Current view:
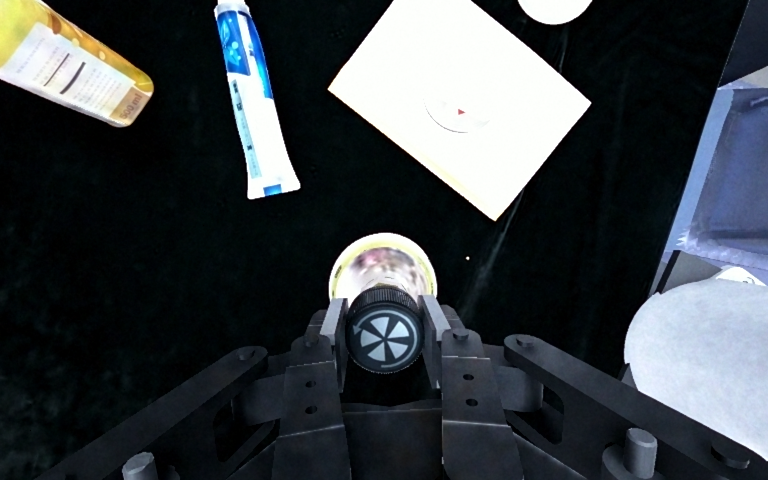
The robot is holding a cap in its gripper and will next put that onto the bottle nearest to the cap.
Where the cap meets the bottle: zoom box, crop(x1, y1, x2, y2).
crop(320, 250, 470, 400)
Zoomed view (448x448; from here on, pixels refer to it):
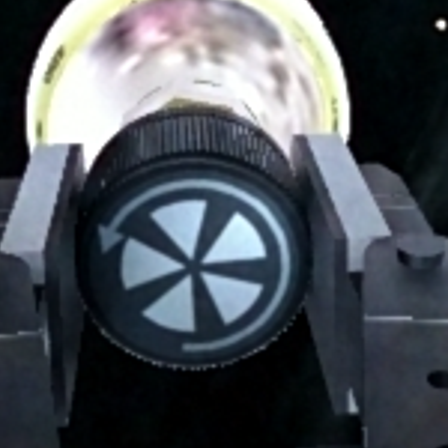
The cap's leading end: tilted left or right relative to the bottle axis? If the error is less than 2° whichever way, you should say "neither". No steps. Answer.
neither
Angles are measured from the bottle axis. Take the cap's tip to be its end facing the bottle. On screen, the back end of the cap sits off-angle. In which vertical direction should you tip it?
Up
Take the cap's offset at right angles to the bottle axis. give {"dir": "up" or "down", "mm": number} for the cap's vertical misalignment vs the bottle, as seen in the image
{"dir": "down", "mm": 3.3}
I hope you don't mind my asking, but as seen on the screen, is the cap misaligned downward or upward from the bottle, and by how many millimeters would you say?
Downward, 3.3 mm
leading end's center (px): (190, 208)
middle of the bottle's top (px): (191, 169)
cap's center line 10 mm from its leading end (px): (192, 242)
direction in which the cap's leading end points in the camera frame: [-0.02, -0.25, 0.97]
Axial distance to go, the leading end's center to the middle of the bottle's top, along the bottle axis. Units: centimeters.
Can't tell exactly from nearly end-on: about 0.00 to 1.80 cm. A side view would settle it.
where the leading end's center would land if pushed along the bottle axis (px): (190, 190)
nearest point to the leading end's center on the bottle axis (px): (192, 185)
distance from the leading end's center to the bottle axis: 0.33 cm
